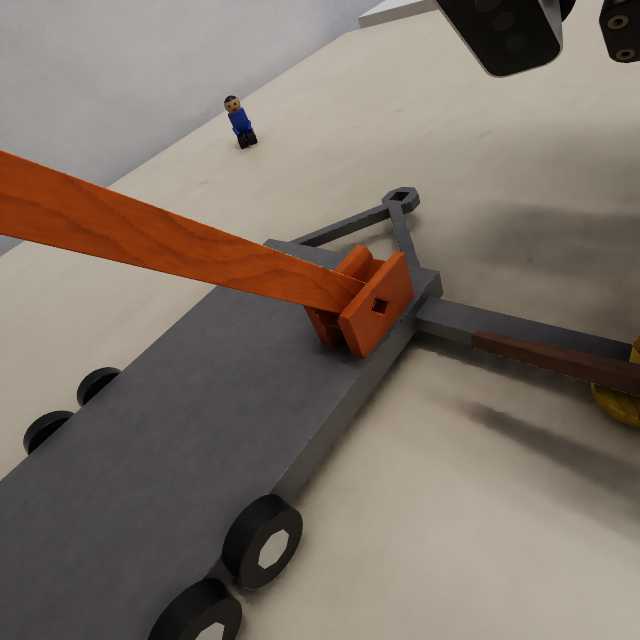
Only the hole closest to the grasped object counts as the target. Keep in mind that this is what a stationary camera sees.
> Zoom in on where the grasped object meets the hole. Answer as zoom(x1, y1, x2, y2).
zoom(350, 210, 640, 500)
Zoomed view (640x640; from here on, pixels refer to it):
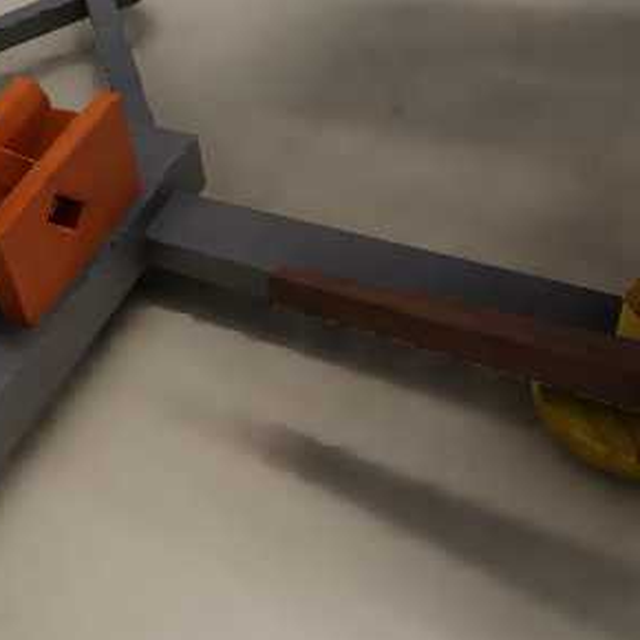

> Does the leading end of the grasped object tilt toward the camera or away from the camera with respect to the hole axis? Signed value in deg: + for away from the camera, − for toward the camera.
7

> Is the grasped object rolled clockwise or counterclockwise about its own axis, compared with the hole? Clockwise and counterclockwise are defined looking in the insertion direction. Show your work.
Across its leading end, its midline runs from (273, 297) to (276, 268)
Matched to the hole, that would run from (271, 298) to (279, 268)
So it's rolled about 23° counterclockwise
Answer: counterclockwise

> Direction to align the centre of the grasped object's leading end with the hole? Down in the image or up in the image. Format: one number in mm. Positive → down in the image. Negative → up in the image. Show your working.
Leading end at (275, 283), hole at (68, 212)
Gap along the axis ≈ 32.0 mm
Pushed straight in, it lands at (67, 223)
Its miss has a component of 11.0 px down in the image
Scale that way ≈ 6.68 px/mm
Offset = 11.0 / 6.68 = 1.6 mm
Answer: -1.6

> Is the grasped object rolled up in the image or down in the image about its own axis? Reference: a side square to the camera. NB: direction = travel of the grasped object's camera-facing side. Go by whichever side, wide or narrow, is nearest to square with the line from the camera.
down

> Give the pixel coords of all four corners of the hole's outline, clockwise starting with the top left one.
(58, 191), (87, 201), (78, 231), (49, 223)

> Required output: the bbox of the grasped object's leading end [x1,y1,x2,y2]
[264, 263, 285, 303]

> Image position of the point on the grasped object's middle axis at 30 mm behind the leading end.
(545, 351)

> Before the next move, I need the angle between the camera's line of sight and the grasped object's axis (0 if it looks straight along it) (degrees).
65°

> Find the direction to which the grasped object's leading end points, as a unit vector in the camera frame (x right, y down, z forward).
[-0.67, -0.20, 0.71]

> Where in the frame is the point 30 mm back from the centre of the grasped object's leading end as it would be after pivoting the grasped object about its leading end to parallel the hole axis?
(547, 362)

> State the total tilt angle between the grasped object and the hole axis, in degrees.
7°
